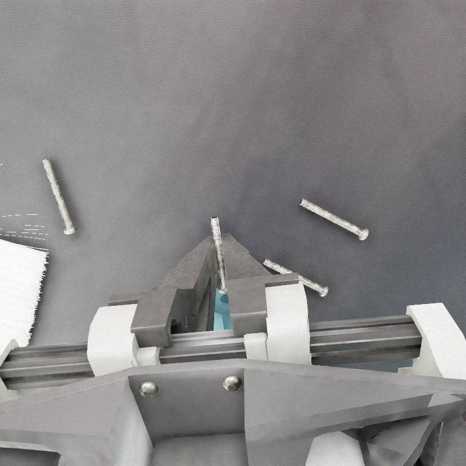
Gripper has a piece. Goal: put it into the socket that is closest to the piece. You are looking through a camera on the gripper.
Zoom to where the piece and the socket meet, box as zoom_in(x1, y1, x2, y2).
zoom_in(180, 210, 290, 320)
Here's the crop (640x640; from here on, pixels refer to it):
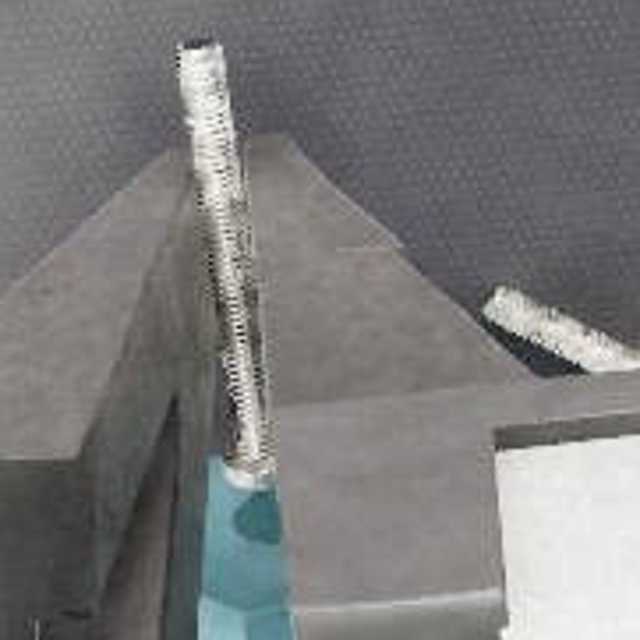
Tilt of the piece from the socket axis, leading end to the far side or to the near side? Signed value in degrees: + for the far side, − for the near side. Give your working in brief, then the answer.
Leading end at (263, 477)
30 mm back along its center line: (218, 179)
If it were straight, that would be at (215, 172)
The difference has a component of 7.4 px to the near side
At about 4.36 px/mm, that's 7.4 / 4.36 = 1.7 mm
Its rear end leans asin(1.7 / 30) = 3° that way, so its leading end points to the far side
Answer: 3
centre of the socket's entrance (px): (285, 514)
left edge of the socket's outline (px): (231, 523)
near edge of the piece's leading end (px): (266, 498)
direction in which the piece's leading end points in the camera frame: [0.12, 0.90, 0.41]
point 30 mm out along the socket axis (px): (240, 216)
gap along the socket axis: 5.0 mm
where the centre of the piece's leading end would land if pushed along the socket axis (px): (270, 525)
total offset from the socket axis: 2.1 mm
